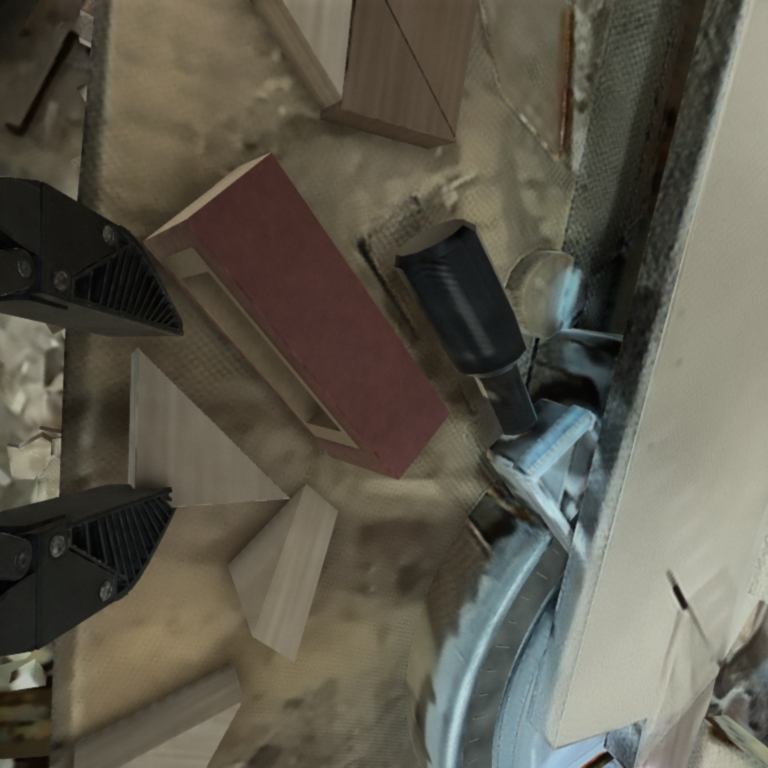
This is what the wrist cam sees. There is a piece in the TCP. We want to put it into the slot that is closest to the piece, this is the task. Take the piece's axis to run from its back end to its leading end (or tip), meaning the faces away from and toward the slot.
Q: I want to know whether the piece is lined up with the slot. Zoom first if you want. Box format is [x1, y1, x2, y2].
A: [80, 230, 450, 600]
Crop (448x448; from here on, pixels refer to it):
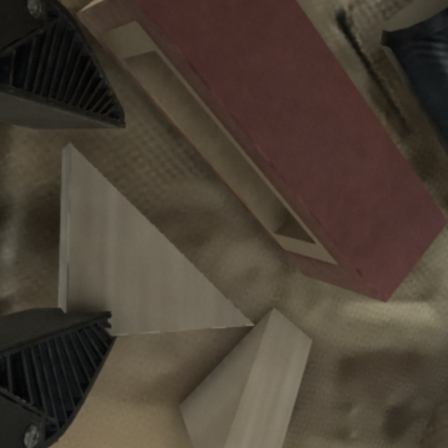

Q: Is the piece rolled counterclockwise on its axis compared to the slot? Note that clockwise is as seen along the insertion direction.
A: yes

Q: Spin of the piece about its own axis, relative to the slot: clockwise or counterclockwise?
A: counterclockwise

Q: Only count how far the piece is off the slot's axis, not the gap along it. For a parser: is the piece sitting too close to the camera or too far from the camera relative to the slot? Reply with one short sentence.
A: It is too far from the camera.

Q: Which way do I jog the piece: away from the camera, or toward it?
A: toward

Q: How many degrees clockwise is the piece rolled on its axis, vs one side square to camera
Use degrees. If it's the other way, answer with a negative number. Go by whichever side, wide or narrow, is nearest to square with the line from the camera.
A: 9

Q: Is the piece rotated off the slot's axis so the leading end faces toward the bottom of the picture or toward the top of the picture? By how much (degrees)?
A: 1° down

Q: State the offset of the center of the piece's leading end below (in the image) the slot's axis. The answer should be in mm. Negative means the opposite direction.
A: 4.1

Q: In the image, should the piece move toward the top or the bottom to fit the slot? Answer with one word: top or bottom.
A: top

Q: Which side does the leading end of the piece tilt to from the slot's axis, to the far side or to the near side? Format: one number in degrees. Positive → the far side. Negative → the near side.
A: -1

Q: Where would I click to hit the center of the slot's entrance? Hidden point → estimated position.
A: (222, 154)

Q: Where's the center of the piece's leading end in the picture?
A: (159, 237)

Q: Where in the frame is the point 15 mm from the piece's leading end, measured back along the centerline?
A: (119, 276)

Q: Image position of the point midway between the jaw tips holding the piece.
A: (88, 237)

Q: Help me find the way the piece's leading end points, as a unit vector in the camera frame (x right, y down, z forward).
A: [0.62, -0.69, 0.38]

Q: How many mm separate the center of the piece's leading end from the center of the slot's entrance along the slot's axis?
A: 29.8 mm

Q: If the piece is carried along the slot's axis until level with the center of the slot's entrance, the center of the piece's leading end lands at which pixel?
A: (230, 166)
